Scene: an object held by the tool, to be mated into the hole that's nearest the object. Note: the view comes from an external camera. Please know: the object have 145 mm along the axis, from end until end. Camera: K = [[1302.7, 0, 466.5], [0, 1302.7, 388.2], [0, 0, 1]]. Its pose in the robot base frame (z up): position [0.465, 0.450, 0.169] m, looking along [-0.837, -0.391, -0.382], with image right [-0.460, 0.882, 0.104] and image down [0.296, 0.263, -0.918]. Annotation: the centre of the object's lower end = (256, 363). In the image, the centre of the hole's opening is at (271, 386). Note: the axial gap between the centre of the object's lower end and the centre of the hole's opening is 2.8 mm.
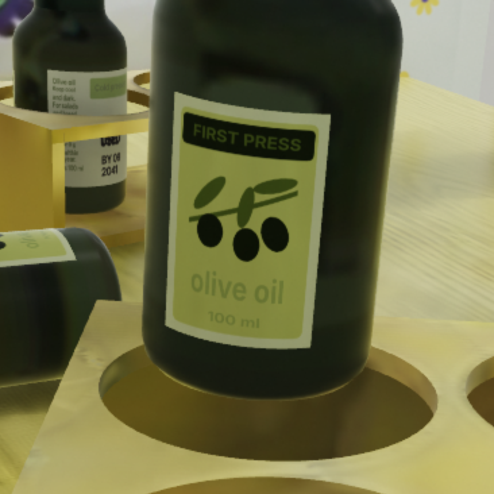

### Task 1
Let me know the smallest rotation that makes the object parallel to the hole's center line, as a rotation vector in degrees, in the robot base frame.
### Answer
[1, 0, 0]

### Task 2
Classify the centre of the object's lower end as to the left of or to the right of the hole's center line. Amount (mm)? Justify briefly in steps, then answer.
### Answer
Leading end at (256, 363), hole at (271, 386)
Gap along the axis ≈ 2.8 mm
Pushed straight in, it lands at (255, 375)
Its miss has a component of 16.8 px to the left
Scale that way ≈ 4.86 px/mm
Offset = 16.8 / 4.86 = 3.5 mm
=> Left, 3.5 mm

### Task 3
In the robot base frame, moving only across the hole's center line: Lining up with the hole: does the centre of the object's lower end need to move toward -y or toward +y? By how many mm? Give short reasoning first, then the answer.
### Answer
Move to the right ≈ 3.5 mm, along [-0.57, 0.82, 0.00]
Move away from the viewer ≈ -5.9 mm, along [-0.82, -0.57, 0.00]
y: 3.5 × 0.82 + -5.9 × -0.57 = 6.2 mm
=> +y, 6.2 mm

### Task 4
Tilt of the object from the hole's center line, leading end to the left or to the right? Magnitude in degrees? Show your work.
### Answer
Leading end at (256, 363)
50 mm back along its center line: (272, 126)
If it were straight, that would be at (267, 125)
The difference has a component of 5.5 px to the right
At about 5.21 px/mm, that's 5.5 / 5.21 = 1.1 mm
Its tail end leans asin(1.1 / 50) = 1° that way, so its leading end points to the left
=> Left, 1°

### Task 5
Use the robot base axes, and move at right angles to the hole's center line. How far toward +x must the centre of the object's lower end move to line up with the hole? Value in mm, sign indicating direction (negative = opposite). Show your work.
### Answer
Move to the right ≈ 3.5 mm, along [-0.57, 0.82, 0.00]
Move away from the viewer ≈ -5.9 mm, along [-0.82, -0.57, 0.00]
x: 3.5 × -0.57 + -5.9 × -0.82 = 2.8 mm
=> 2.8

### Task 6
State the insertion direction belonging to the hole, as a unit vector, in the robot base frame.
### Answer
[0.00, 0.00, -1.00]

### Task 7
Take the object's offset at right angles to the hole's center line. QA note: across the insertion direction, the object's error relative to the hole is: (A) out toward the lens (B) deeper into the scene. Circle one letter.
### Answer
B

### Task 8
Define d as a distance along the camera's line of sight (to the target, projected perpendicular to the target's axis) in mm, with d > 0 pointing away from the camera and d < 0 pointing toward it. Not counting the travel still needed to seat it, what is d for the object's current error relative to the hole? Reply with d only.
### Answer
5.9
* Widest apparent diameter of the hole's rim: 338 px
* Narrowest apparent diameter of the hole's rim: 132 px
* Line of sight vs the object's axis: 67°
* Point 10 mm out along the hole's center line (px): (274, 341)
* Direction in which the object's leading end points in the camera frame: [-0.13, 0.91, 0.39]
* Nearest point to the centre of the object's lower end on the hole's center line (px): (272, 374)
